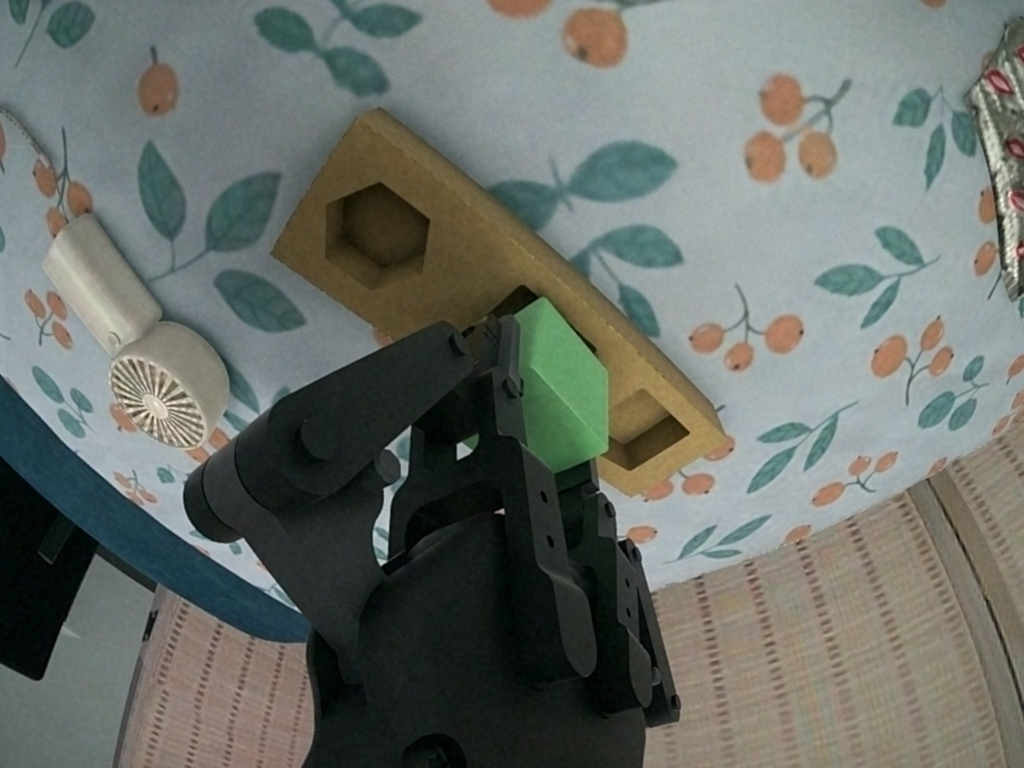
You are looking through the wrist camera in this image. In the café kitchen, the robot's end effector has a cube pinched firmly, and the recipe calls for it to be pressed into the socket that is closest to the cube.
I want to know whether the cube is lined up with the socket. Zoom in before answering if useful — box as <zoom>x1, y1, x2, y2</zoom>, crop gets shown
<zoom>360, 270, 690, 600</zoom>
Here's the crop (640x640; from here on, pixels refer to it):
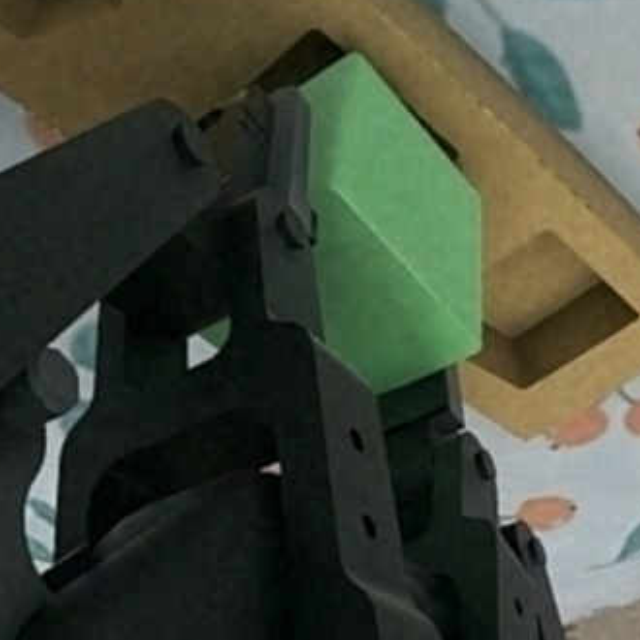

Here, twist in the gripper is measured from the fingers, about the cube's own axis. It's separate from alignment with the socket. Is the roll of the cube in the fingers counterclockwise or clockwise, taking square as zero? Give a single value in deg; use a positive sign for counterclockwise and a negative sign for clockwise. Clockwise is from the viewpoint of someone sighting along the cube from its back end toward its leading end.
7

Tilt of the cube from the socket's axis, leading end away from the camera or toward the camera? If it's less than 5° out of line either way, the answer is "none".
none

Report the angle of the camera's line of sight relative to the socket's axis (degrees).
36°

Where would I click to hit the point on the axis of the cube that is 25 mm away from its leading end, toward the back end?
(322, 266)

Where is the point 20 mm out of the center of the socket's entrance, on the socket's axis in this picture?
(316, 226)

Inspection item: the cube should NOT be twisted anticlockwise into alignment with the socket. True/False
False

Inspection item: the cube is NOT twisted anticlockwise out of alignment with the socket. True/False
True

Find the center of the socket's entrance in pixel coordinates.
(316, 156)

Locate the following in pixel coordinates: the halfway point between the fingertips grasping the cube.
(322, 234)

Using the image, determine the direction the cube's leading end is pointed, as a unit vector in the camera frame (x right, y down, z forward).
[0.15, -0.63, 0.76]

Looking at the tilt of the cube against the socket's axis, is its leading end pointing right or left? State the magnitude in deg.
right, 8°

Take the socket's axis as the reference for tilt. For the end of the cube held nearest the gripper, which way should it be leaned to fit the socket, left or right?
right

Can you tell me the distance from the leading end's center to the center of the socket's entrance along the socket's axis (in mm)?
5 mm

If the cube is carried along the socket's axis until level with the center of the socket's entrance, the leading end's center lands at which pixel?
(339, 159)

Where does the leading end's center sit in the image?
(340, 174)
